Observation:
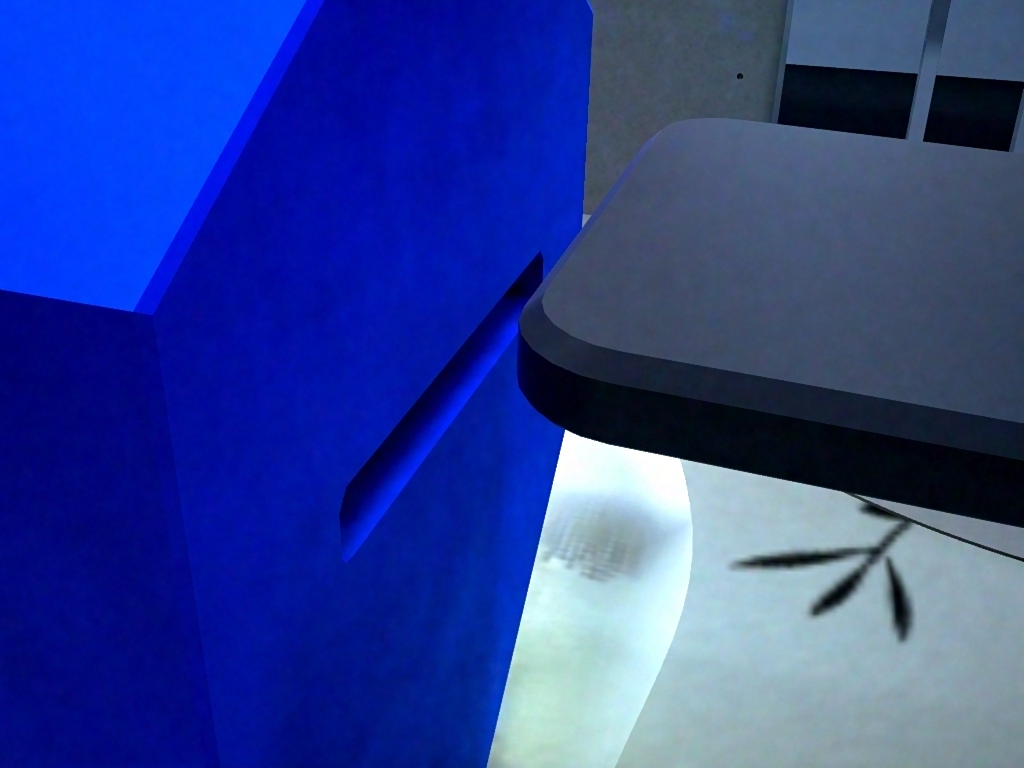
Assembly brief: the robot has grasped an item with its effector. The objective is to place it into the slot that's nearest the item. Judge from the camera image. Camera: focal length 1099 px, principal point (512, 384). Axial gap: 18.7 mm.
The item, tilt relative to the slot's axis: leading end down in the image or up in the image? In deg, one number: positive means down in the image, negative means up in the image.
-1
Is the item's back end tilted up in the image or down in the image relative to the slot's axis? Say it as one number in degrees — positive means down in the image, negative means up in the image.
1
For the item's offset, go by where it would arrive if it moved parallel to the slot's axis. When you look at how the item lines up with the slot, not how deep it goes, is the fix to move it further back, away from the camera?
Yes
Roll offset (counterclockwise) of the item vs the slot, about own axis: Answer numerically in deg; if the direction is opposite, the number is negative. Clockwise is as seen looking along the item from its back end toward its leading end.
1
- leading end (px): (594, 230)
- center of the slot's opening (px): (463, 375)
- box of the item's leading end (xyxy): [503, 131, 653, 384]
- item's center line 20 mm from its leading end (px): (772, 257)
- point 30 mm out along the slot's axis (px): (683, 413)
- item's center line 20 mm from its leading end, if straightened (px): (772, 253)
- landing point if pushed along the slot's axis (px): (440, 210)
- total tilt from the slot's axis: 1°
